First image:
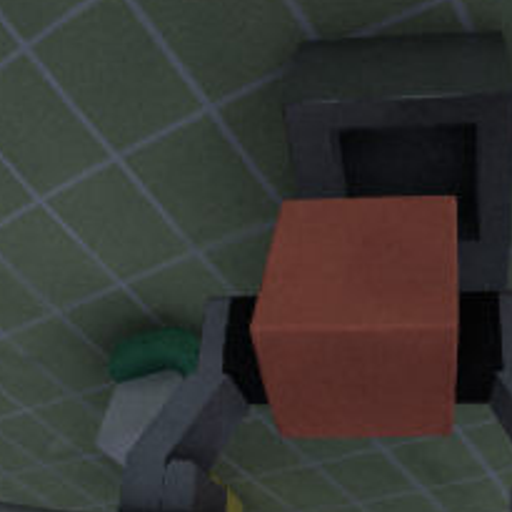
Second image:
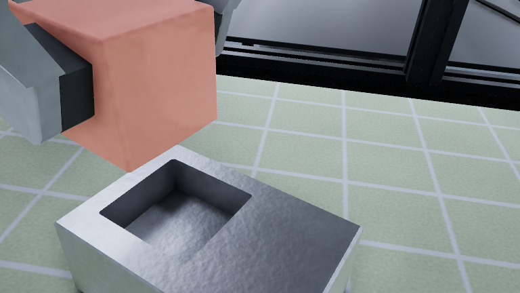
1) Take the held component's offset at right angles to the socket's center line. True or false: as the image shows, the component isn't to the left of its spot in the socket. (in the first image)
False

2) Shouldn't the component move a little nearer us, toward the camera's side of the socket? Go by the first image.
No

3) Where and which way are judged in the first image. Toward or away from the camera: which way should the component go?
Away from the camera

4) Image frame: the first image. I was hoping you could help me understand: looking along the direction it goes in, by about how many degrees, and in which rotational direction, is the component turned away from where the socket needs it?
2.0° clockwise

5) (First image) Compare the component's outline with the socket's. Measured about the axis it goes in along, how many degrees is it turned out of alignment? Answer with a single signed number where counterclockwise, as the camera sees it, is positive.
-2.0 degrees

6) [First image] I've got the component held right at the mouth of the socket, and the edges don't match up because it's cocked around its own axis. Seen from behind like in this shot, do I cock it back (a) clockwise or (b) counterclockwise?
b
